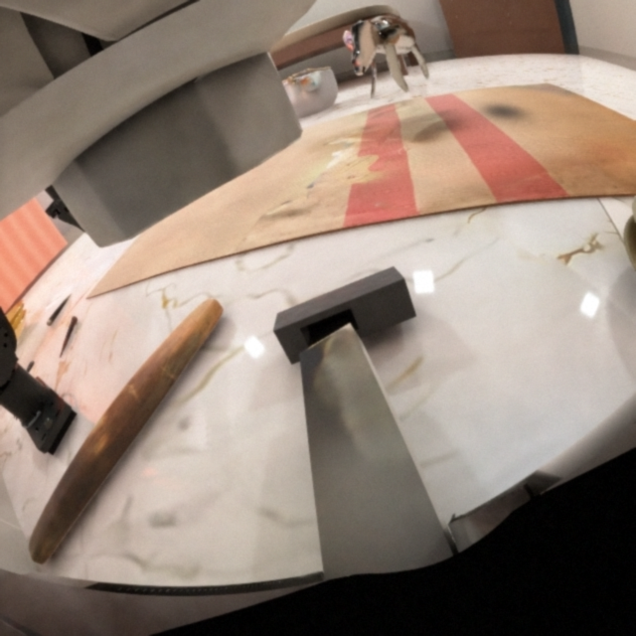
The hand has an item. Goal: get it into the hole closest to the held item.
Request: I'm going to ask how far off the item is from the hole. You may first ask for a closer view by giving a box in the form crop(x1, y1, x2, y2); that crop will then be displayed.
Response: crop(170, 250, 480, 560)
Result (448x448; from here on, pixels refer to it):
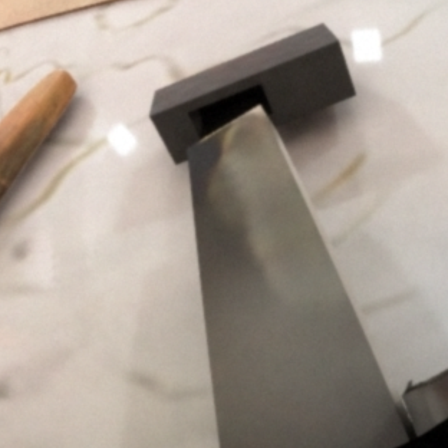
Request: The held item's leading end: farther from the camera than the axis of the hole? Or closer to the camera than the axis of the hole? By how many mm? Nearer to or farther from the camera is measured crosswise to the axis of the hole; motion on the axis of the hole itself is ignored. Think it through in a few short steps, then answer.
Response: Leading end at [232, 140], hole at [230, 113]
Gap along the axis ≈ 23.9 mm
Pushed straight in, it lands at [229, 113]
Its miss has a component of 0.6 px farther from the camera
Scale that way ≈ 2.02 px/mm
Offset = 0.6 / 2.02 = 0.3 mm
=> 0.3 mm farther
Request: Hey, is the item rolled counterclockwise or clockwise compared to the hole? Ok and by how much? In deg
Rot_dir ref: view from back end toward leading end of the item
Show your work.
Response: Across its leading end, its midline runs from [196, 161] to [268, 117]
Matched to the hole, that would run from [193, 156] to [271, 123]
So it's rolled about 9° counterclockwise
=> 9° counterclockwise
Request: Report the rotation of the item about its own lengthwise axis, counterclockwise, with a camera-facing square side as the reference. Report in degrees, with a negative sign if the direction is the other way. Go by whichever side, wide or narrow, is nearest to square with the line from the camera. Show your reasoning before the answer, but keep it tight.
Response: Across its leading end, its midline runs from [196, 161] to [268, 117]
Square to the camera, that would run from [191, 151] to [273, 128]
So it's rolled about 17° counterclockwise
=> 17
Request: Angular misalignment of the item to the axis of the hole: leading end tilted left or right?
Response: left
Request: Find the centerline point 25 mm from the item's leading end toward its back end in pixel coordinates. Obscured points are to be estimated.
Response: [241, 172]
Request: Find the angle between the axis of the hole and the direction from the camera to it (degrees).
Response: 26
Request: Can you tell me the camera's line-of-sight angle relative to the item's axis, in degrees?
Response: 29
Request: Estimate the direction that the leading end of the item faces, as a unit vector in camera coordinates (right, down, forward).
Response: [-0.10, -0.38, 0.92]
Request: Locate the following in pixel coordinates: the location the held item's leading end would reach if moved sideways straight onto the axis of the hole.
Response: [233, 139]
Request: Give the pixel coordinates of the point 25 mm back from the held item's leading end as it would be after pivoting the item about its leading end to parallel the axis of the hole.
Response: [235, 174]
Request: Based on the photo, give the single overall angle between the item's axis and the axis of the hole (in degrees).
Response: 5
